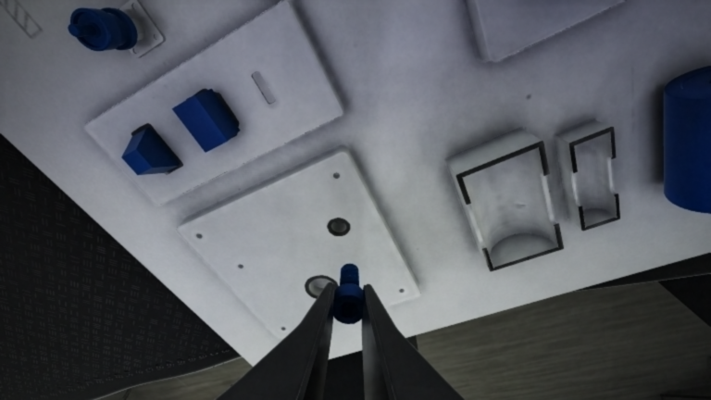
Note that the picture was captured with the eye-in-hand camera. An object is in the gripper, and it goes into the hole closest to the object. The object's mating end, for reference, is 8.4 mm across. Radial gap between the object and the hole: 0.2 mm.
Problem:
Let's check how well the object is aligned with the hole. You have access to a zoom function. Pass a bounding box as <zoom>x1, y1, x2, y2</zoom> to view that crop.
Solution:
<zoom>270, 180, 450, 360</zoom>
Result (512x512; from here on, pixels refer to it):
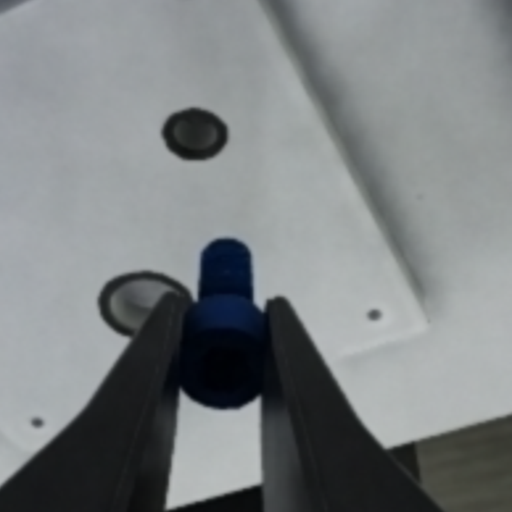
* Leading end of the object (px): (226, 258)
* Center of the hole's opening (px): (195, 135)
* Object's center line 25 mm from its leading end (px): (221, 355)
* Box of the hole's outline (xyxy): [172, 116, 217, 153]
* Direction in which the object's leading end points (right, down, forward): [0.00, -0.29, 0.96]
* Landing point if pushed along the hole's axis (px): (233, 132)

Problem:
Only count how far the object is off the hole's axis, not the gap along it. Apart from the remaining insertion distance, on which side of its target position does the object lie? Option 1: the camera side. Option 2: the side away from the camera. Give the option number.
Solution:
1

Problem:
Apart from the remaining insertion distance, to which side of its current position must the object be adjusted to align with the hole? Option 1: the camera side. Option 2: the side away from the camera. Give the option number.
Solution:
2

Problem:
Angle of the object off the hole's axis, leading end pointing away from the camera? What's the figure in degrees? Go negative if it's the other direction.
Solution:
13

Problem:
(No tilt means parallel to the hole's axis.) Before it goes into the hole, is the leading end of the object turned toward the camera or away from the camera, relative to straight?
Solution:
away
